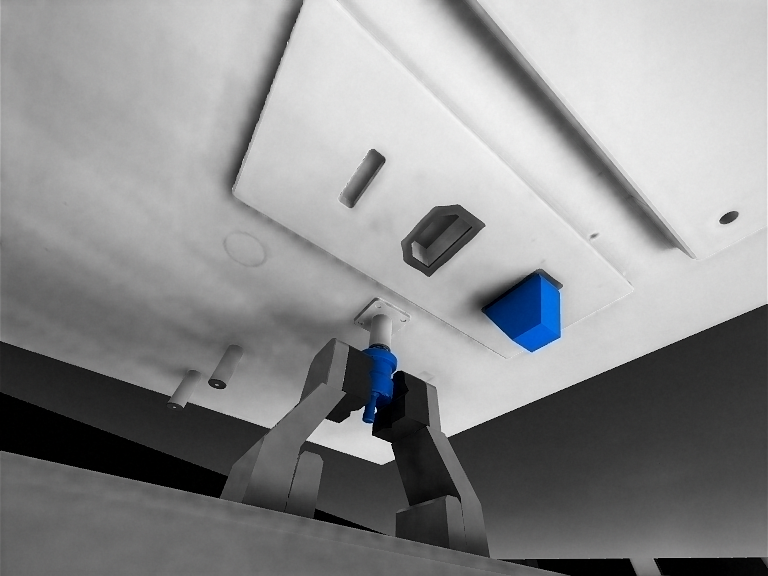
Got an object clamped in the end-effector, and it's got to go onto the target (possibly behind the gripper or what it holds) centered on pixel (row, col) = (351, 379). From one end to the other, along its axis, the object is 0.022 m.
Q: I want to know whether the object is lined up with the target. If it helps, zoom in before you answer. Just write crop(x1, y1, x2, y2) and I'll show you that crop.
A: crop(300, 310, 440, 450)
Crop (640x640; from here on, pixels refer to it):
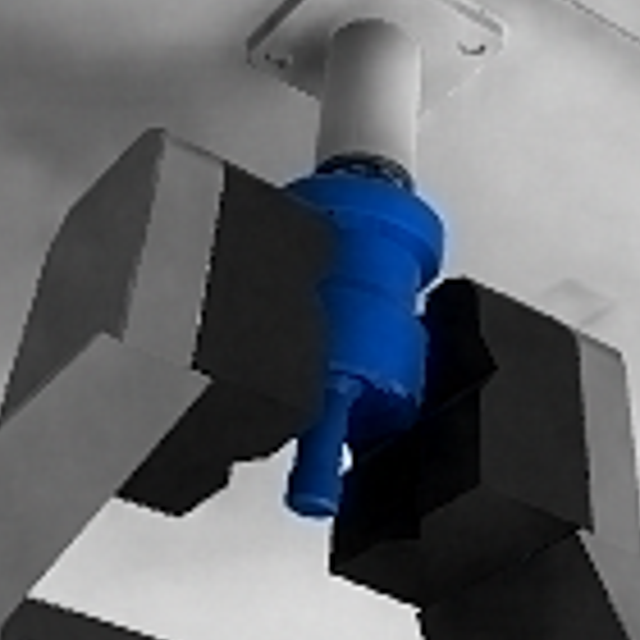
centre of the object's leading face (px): (353, 221)
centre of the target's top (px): (361, 191)
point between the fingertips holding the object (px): (345, 262)
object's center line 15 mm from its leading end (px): (326, 407)
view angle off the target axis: 54 degrees
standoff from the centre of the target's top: 3.1 mm
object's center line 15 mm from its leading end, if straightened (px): (337, 400)
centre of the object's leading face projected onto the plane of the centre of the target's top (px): (356, 189)
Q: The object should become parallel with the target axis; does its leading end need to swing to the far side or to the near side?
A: far side
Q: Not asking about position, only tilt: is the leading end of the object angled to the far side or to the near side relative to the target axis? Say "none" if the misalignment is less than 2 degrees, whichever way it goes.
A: near side
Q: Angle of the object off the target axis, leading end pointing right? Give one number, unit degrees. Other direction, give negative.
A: 3
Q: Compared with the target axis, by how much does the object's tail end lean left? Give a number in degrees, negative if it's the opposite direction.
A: 3
